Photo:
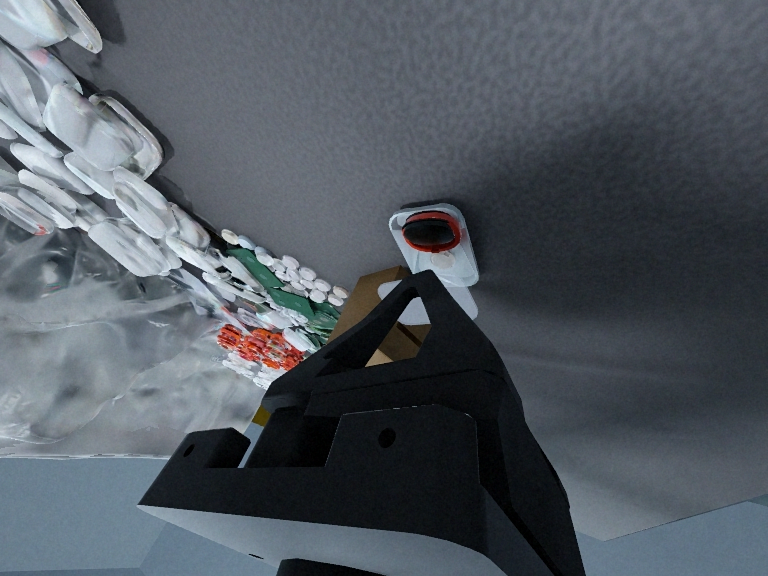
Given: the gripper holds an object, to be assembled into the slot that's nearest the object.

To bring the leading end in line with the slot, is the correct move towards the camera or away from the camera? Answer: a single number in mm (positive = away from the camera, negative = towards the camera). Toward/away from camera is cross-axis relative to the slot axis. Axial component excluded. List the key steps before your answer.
Leading end at (387, 306), slot at (414, 339)
Gap along the axis ≈ 1.1 mm
Pushed straight in, it lands at (386, 306)
Its miss has a component of 23.9 px towards the camera
Scale that way ≈ 1.16 px/mm
Offset = 23.9 / 1.16 = 20.6 mm
Final answer: 20.6
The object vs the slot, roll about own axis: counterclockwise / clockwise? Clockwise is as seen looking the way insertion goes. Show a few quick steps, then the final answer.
Across its leading end, its midline runs from (376, 290) to (398, 321)
Matched to the slot, that would run from (375, 292) to (399, 319)
So it's rolled about 7° clockwise
Final answer: clockwise
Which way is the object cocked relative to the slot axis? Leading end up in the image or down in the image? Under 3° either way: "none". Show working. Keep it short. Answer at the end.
Leading end at (387, 306)
30 mm back along its center line: (436, 300)
If it were straight, that would be at (432, 299)
The difference has a component of 0.9 px down in the image
At about 2.08 px/mm, that's 0.9 / 2.08 = 0.4 mm
Its back end leans asin(0.4 / 30) = 1° that way, so its leading end points up in the image
Final answer: none
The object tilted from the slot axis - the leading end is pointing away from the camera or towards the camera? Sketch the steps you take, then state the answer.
Leading end at (387, 306)
30 mm back along its center line: (436, 300)
If it were straight, that would be at (432, 299)
The difference has a component of 4.4 px away from the camera
At about 1.2 px/mm, that's 4.4 / 1.2 = 3.7 mm
Its back end leans asin(3.7 / 30) = 7° that way, so its leading end points towards the camera
Final answer: towards
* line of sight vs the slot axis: 51°
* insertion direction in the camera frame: [-0.70, 0.16, 0.69]
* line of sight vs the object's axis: 53°
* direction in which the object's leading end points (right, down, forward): [-0.79, 0.14, 0.60]
